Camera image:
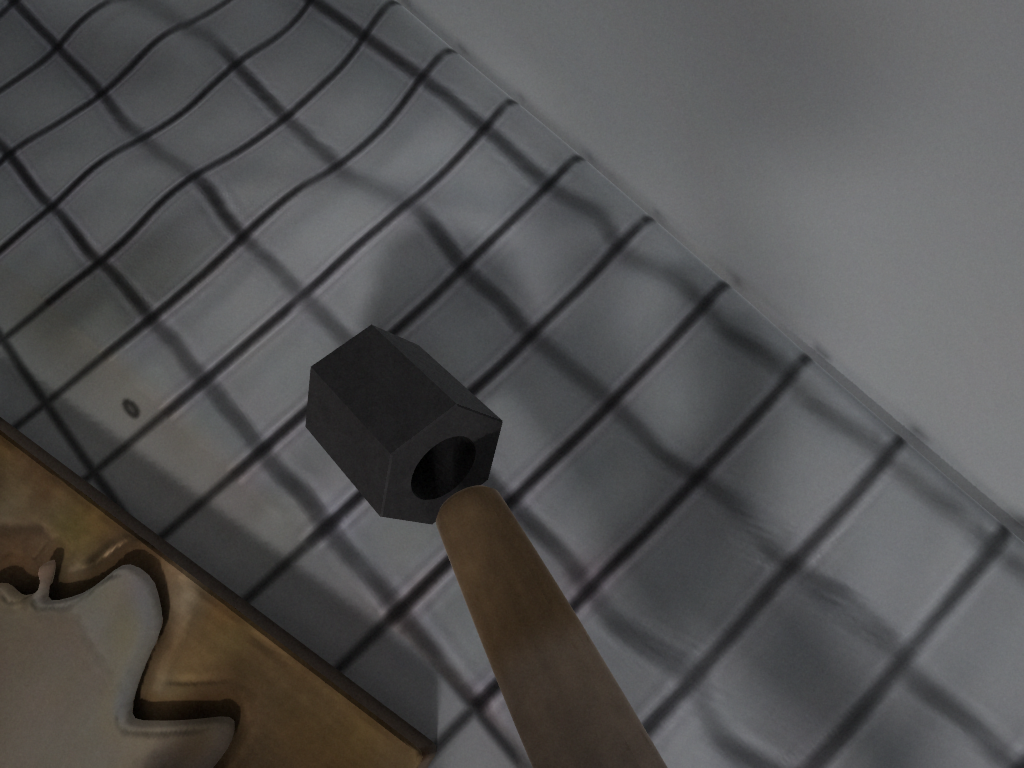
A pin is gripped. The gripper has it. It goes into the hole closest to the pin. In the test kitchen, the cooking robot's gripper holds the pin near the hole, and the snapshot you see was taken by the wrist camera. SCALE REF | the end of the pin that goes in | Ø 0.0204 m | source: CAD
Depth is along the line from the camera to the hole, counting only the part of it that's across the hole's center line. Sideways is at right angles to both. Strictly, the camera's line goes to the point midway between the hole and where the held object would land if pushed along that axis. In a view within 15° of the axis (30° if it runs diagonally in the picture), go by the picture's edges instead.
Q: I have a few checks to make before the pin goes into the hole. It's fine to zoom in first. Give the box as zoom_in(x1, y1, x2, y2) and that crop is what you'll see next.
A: zoom_in(360, 370, 740, 750)
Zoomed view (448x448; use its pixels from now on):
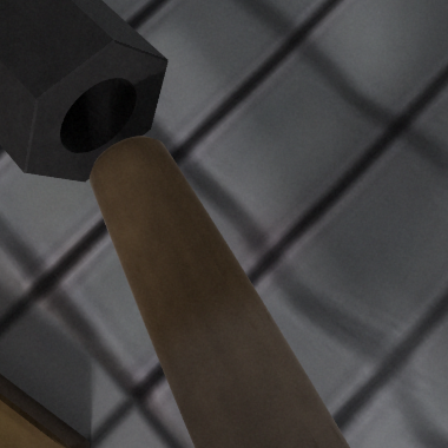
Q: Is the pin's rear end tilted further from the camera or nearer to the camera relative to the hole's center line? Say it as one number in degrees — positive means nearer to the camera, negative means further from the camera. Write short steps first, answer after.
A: If it were straight, the pin would be seen about 58° from end-on
It's seen about 61° from end-on
Its rear end leans 61 - 58 = 3° further from the camera, so its leading end points nearer to the camera
=> -3
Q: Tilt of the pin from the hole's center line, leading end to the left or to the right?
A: right
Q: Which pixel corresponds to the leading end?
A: (122, 154)
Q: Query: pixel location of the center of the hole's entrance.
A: (99, 116)
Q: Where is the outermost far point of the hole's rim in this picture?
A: (116, 134)
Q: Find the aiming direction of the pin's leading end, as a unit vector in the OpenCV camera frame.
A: [-0.43, -0.70, 0.57]
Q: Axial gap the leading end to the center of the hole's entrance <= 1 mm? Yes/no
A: no
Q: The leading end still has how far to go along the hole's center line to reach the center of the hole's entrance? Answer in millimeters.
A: 11.7 mm
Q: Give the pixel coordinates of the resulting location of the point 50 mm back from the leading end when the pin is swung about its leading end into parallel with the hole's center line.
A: (276, 316)
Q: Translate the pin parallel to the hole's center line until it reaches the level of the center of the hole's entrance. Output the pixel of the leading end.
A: (92, 123)
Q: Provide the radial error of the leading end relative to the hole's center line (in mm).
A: 2.2 mm
